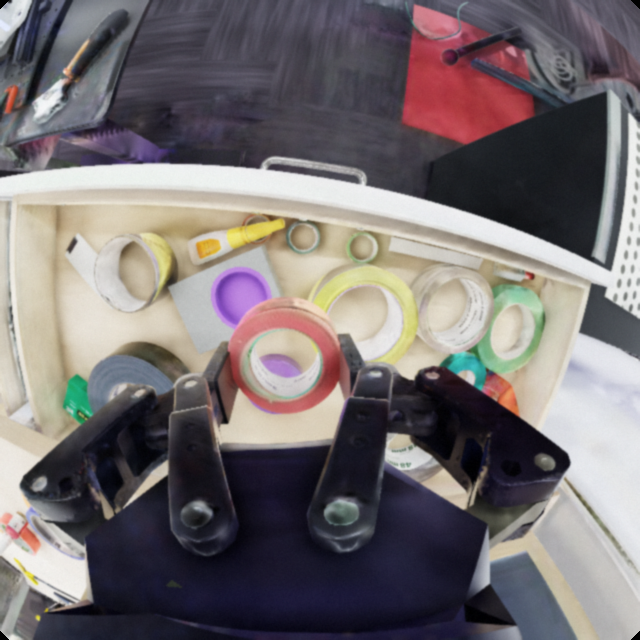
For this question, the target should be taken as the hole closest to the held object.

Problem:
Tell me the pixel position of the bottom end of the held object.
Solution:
[286, 348]
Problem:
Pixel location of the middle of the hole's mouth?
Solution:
[240, 299]
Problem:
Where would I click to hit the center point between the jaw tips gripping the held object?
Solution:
[286, 353]
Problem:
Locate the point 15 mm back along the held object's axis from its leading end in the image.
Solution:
[286, 363]
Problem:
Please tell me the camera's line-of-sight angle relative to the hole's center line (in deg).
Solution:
16°
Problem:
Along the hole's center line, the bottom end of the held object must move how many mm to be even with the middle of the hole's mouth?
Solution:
Hard to tell from this far: probably 142 to 174 mm. A closer look would settle it.
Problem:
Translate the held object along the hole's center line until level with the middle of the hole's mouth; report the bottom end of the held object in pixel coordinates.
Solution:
[293, 287]
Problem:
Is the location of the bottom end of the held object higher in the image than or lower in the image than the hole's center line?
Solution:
higher
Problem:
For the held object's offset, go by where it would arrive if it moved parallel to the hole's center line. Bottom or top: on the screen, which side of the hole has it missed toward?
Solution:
top
